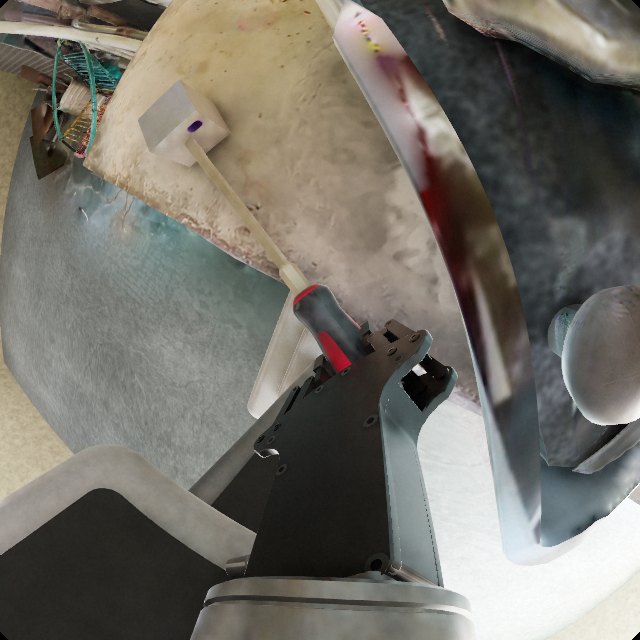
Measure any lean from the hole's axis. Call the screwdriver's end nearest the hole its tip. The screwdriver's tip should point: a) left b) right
b

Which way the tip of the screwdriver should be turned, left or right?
It should be turned to the right.

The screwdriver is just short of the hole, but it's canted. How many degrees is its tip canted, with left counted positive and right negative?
+8°

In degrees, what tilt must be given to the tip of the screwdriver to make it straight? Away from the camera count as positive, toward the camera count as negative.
-2°

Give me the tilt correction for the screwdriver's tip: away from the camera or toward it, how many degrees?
Toward the camera, 2°

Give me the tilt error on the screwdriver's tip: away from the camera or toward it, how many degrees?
Away from the camera, 2°

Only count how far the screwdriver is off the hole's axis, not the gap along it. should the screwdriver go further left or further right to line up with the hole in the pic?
further right

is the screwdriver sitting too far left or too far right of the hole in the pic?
too far left

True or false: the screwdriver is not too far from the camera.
False
